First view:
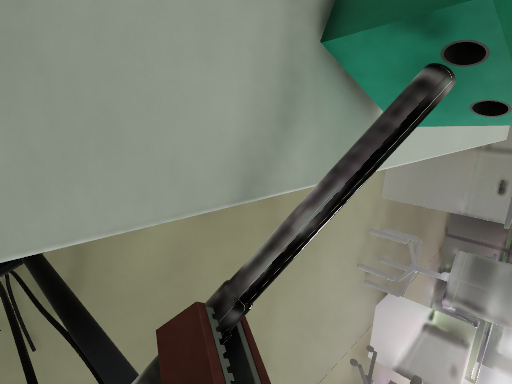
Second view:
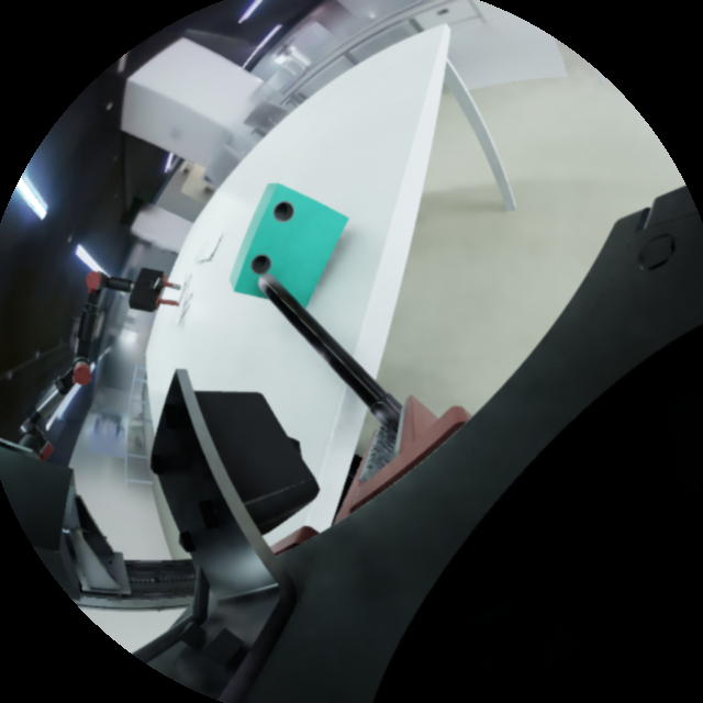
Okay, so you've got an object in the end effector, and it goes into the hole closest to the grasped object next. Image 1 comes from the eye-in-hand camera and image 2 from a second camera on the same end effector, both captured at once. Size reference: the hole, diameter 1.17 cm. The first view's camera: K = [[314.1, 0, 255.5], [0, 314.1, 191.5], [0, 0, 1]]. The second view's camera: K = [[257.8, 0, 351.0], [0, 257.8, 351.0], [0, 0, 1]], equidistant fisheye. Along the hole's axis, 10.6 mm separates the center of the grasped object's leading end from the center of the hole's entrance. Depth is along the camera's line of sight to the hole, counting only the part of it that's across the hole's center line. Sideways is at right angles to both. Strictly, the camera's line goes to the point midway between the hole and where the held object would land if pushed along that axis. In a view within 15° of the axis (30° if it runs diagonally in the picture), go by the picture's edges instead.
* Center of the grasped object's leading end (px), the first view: (442, 73)
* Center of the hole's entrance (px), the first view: (464, 54)
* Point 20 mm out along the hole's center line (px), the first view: (446, 109)
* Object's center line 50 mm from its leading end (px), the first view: (333, 191)
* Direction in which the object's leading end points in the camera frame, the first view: [0.66, -0.74, -0.09]
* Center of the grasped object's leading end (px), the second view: (264, 279)
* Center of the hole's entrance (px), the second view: (261, 264)
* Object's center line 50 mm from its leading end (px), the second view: (315, 334)
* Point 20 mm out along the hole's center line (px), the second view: (269, 274)
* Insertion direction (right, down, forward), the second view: [-0.52, -0.55, 0.66]
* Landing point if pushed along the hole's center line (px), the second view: (260, 274)
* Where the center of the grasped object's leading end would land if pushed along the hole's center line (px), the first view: (452, 43)
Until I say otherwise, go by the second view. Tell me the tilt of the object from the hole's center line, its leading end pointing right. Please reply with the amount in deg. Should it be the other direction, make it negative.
-13
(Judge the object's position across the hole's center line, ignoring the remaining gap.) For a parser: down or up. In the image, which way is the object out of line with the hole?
down
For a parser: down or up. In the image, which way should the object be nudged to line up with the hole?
up
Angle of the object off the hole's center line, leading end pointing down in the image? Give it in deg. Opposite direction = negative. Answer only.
-20
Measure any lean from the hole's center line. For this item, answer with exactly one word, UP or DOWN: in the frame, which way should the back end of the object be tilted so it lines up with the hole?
UP
